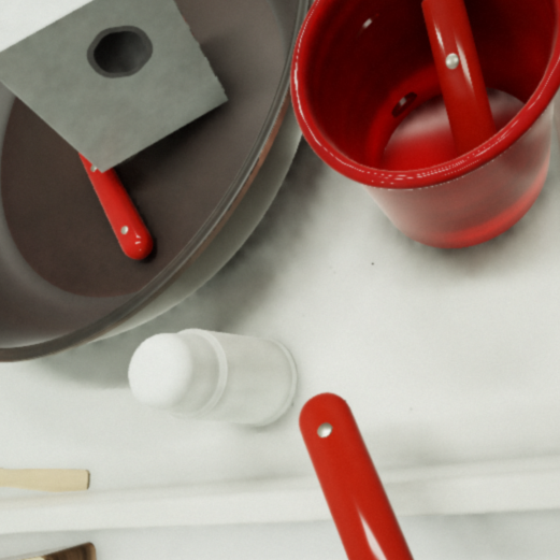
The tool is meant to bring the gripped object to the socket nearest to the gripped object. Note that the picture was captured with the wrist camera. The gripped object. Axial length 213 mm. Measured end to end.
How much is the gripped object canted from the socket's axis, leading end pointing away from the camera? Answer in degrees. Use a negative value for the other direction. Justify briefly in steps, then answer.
If it were straight, the gripped object would be seen about 75° from end-on
It's seen about 52° from end-on
Its tail end leans 75 - 52 = 23° closer to the camera, so its leading end points farther from the camera
Answer: 23
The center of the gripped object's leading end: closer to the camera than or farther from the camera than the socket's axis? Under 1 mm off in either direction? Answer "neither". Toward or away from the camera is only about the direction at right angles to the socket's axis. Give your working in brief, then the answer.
Leading end at [316, 398], socket at [120, 52]
Gap along the axis ≈ 189.8 mm
Pushed straight in, it lands at [119, 47]
Its miss has a component of 5.9 px closer to the camera
Scale that way ≈ 2.35 px/mm
Offset = 5.9 / 2.35 = 2.5 mm
Answer: Closer
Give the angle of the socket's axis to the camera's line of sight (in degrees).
34°
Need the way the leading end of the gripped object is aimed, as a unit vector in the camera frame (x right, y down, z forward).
[-0.38, -0.66, 0.64]
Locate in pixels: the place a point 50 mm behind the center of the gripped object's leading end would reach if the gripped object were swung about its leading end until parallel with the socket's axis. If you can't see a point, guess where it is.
[394, 535]
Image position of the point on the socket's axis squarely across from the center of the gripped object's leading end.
[316, 400]
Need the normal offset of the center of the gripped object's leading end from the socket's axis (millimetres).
2.6 mm
